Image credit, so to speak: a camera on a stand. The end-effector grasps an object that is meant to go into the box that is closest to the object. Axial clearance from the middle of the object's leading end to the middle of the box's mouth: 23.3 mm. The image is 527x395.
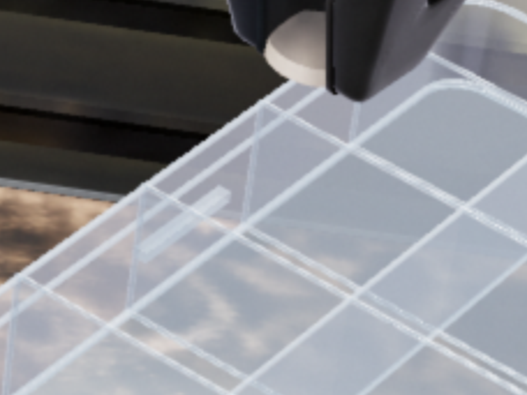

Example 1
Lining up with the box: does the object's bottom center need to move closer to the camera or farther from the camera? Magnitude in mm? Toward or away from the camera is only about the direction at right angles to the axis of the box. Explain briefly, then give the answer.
Bottom at x=312, y=65, box at x=304, y=197
Gap along the axis ≈ 23.3 mm
Pushed straight in, it lands at x=284, y=221
Its miss has a component of 27.2 px closer to the camera
Scale that way ≈ 4.88 px/mm
Offset = 27.2 / 4.88 = 5.6 mm
Final answer: Farther, 5.6 mm
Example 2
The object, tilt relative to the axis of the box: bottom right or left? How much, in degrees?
Left, 2 deg
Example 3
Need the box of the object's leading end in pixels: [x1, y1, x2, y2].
[262, 35, 362, 95]
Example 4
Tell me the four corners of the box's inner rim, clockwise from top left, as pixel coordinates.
x=149, y=185, x=262, y=105, x=458, y=209, x=350, y=295
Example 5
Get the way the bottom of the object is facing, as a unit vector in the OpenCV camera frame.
[-0.18, 0.80, 0.57]
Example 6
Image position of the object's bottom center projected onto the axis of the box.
x=333, y=42
